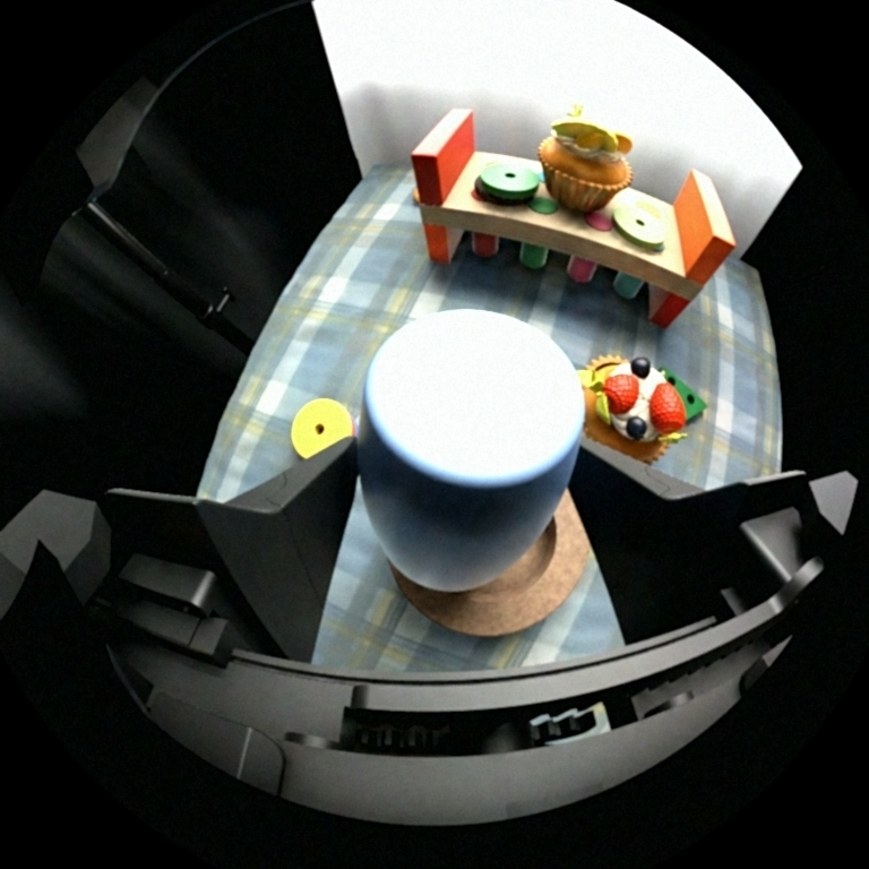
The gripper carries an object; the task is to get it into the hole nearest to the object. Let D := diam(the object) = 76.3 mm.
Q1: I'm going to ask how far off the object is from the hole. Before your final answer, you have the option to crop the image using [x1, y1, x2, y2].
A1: [250, 340, 620, 710]
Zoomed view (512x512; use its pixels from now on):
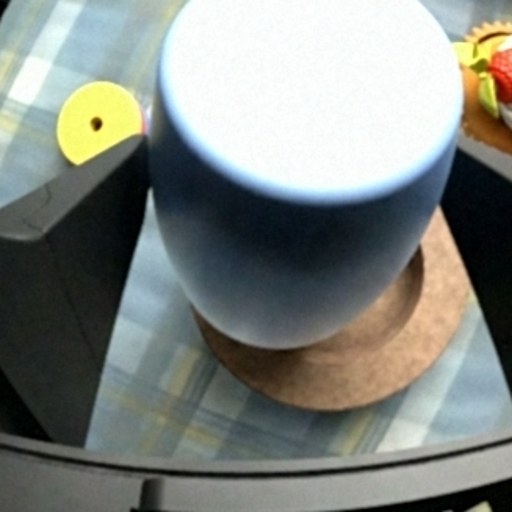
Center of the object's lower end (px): (280, 244)
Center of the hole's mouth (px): (332, 272)
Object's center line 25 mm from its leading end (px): (284, 221)
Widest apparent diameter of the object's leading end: 206 px
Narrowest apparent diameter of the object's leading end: 195 px
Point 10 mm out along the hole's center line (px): (333, 274)
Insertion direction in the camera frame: [0.11, 0.24, 0.97]
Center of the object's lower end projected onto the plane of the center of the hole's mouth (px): (282, 244)
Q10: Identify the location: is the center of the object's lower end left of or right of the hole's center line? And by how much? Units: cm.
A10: 2.00 cm left
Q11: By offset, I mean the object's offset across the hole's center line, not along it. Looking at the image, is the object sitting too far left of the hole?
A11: Yes
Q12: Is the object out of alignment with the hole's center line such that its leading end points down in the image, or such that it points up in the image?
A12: Down
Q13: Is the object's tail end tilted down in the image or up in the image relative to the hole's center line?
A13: Up
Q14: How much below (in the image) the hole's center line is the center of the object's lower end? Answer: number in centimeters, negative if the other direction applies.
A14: -1.19
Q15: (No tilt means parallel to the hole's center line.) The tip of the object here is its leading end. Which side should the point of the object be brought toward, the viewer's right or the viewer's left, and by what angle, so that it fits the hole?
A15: The viewer's right, 6°
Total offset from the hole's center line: 2.33 cm
